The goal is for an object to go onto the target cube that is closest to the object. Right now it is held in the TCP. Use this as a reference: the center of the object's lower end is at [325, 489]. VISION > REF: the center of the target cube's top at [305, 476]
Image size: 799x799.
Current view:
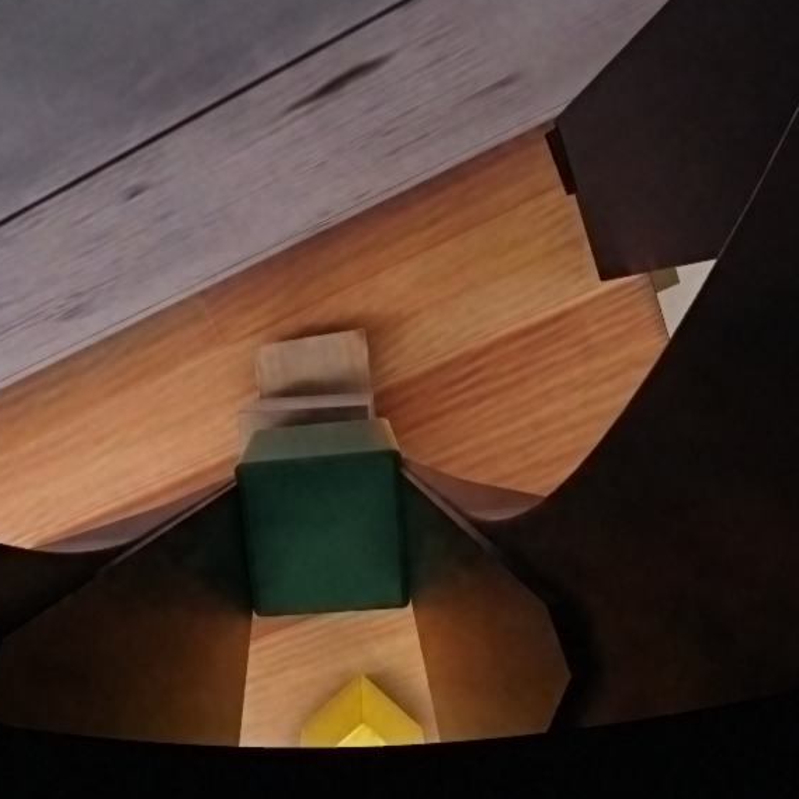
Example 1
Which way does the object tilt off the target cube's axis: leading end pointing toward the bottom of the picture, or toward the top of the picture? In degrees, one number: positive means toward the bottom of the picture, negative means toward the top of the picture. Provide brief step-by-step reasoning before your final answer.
Leading end at [325, 489]
20 mm back along its center line: [324, 523]
If it were straight, that would be at [321, 514]
The difference has a component of 8.9 px toward the bottom of the picture
At about 5.21 px/mm, that's 8.9 / 5.21 = 1.7 mm
Its rear end leans asin(1.7 / 20) = 5° that way, so its leading end points toward the top of the picture
Answer: -5
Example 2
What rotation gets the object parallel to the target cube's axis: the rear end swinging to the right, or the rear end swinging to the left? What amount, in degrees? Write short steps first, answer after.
Leading end at [325, 489]
20 mm back along its center line: [324, 523]
If it were straight, that would be at [321, 514]
The difference has a component of 3.1 px to the right
At about 5.42 px/mm, that's 3.1 / 5.42 = 0.6 mm
Its rear end leans asin(0.6 / 20) = 2° that way, so its leading end points to the left
Answer: Left, 2 deg
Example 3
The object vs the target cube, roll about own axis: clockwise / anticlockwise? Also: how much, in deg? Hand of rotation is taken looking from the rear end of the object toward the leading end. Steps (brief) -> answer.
Across its leading end, its midline runs from [259, 495] to [393, 484]
Matched to the target cube, that would run from [259, 492] to [393, 486]
So it's rolled about 2° anticlockwise
Answer: Anticlockwise, 2 deg
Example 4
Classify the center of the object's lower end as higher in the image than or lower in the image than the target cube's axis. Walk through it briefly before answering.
Leading end at [325, 489], target cube at [305, 476]
Gap along the axis ≈ 3.9 mm
Pushed straight on, it lands at [326, 485]
Its miss has a component of 8.9 px toward the bottom of the picture
Scale that way ≈ 4.46 px/mm
Offset = 8.9 / 4.46 = 2.0 mm
Answer: Lower
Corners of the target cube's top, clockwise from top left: [235, 411], [368, 404], [373, 539], [246, 543]
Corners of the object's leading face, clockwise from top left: [251, 429], [388, 415], [397, 548], [267, 558]
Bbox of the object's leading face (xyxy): [251, 415, 397, 558]
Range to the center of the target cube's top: 14.8 cm
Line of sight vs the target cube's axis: 13 deg
